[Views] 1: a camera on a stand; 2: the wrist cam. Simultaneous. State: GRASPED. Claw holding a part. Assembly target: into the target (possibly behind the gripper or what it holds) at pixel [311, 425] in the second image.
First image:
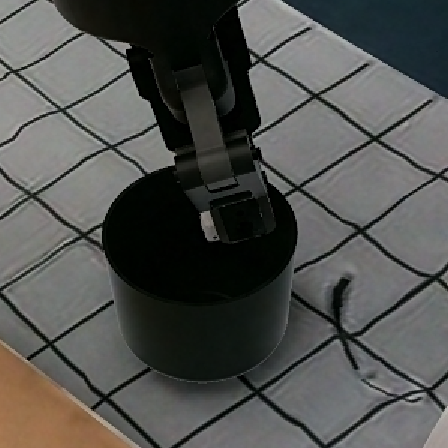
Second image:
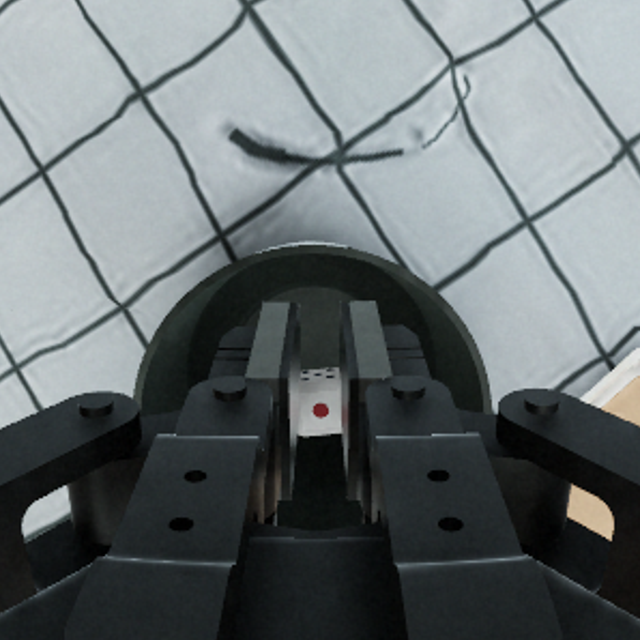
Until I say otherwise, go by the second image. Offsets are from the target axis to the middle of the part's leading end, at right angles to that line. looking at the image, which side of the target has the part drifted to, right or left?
right

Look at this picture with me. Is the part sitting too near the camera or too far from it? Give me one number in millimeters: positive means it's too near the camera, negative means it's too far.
+7.2 mm
